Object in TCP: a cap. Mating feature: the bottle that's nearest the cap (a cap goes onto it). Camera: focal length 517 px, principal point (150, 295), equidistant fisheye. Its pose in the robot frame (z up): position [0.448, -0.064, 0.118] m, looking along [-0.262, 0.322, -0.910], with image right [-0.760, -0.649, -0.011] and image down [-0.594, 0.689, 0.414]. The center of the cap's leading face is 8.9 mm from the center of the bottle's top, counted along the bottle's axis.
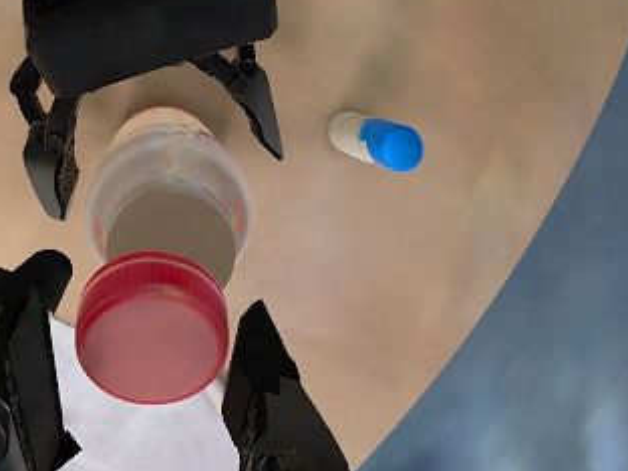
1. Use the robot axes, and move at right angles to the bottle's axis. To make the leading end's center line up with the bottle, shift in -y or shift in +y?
-y
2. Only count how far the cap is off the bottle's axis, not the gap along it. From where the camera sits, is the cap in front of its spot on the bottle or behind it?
behind
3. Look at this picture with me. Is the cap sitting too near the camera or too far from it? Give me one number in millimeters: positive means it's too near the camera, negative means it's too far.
-13.8 mm
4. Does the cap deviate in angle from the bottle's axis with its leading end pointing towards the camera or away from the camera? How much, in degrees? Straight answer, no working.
towards, 9°
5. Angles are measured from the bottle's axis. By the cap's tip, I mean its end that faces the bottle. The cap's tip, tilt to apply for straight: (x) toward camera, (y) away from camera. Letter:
y
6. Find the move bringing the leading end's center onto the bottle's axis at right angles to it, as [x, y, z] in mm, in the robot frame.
[5.0, -14.0, 0.0]
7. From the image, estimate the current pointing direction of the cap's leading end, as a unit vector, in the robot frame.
[0.10, -0.12, -0.99]
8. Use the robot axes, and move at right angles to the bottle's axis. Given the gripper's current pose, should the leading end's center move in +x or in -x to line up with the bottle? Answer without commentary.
+x
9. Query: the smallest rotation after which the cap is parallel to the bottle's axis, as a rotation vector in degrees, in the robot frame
[7, 5, 0]
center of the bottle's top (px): (171, 256)
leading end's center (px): (152, 314)
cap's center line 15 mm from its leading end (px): (151, 347)
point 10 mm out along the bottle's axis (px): (172, 269)
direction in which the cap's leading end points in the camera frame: [0.02, -0.55, 0.84]
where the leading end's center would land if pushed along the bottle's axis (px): (152, 300)
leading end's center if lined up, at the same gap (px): (172, 268)
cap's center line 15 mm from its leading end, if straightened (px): (152, 340)
